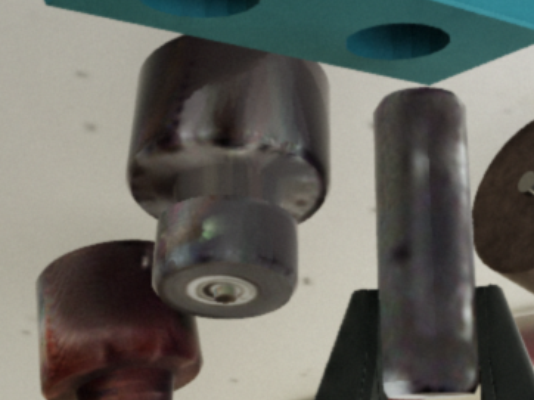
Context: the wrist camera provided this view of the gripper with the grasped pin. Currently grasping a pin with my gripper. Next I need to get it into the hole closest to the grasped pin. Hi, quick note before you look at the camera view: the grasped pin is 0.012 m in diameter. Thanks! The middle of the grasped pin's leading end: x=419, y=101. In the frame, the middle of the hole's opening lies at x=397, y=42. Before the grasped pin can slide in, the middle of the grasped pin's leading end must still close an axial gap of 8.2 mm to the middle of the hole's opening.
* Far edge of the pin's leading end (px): x=420, y=117
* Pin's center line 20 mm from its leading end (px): x=426, y=251
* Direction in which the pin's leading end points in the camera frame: [-0.04, -0.95, 0.31]
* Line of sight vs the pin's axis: 69°
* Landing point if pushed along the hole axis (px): x=416, y=42
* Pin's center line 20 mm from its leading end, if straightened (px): x=428, y=253
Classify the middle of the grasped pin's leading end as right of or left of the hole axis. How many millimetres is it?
2 mm right
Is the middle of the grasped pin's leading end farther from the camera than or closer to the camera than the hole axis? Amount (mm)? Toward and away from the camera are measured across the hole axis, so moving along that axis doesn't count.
0 mm
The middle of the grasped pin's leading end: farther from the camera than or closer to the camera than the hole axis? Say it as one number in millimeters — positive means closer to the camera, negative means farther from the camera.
0
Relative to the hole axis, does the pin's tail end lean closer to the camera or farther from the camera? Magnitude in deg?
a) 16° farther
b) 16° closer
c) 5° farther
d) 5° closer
d
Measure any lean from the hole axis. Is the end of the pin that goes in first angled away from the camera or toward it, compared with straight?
away
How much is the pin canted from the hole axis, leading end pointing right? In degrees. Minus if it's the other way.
1
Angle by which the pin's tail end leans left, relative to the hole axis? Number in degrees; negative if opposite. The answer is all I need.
1
